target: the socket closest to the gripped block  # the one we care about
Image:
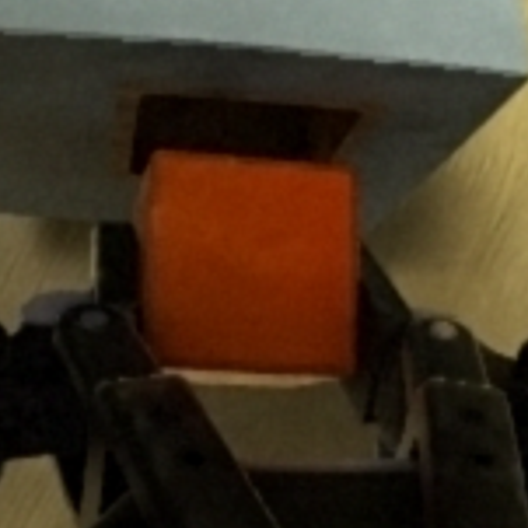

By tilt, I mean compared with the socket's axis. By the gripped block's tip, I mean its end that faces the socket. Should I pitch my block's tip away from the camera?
Yes.
